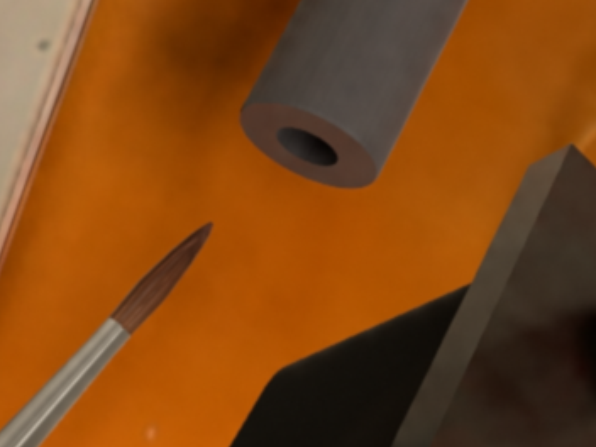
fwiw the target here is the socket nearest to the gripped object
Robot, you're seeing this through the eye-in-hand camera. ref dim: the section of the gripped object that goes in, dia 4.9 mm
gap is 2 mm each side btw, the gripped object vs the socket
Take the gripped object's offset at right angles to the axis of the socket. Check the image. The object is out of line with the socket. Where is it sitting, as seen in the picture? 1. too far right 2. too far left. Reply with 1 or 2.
2
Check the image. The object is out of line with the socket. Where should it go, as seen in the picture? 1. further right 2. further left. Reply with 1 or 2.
1
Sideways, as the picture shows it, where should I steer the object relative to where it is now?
Further right
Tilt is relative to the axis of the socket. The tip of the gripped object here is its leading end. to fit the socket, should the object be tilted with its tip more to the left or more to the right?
left
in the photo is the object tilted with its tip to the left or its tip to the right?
right
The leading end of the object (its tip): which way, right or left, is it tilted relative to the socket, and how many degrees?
Right, 12.8°
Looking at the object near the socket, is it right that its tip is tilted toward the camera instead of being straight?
Yes
